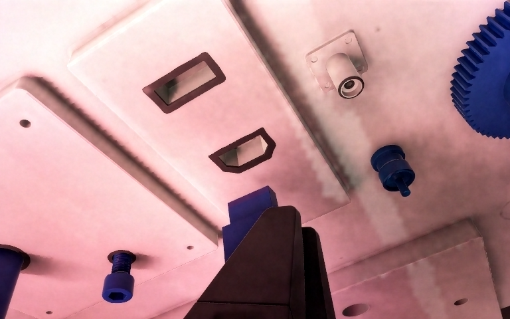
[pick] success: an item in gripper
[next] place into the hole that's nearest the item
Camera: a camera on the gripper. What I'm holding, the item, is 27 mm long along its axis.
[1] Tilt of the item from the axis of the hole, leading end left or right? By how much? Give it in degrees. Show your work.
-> Leading end at (252, 199)
10 mm back along its center line: (256, 222)
If it were straight, that would be at (256, 221)
The difference has a component of 0.5 px left
At about 2.88 px/mm, that's 0.5 / 2.88 = 0.2 mm
Its back end leans asin(0.2 / 10) = 1° that way, so its leading end points right
Answer: Right, 1 deg
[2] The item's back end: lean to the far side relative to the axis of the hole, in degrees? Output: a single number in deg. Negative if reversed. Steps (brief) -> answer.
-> Leading end at (252, 199)
10 mm back along its center line: (256, 222)
If it were straight, that would be at (256, 221)
The difference has a component of 1.6 px to the far side
At about 1.76 px/mm, that's 1.6 / 1.76 = 0.9 mm
Its back end leans asin(0.9 / 10) = 5° that way, so its leading end points to the near side
Answer: 5
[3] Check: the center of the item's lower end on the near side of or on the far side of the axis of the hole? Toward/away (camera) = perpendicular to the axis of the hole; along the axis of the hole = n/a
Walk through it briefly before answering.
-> Leading end at (252, 199), hole at (245, 154)
Gap along the axis ≈ 15.6 mm
Pushed straight in, it lands at (247, 169)
Its miss has a component of 15.4 px to the far side
Scale that way ≈ 1.86 px/mm
Offset = 15.4 / 1.86 = 8.3 mm
Answer: Far side
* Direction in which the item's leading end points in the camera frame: [-0.13, -0.75, 0.65]
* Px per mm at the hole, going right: 2.7
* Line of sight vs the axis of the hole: 43 deg
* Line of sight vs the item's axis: 55 deg
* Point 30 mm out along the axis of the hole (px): (256, 216)
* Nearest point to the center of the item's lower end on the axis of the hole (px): (250, 184)
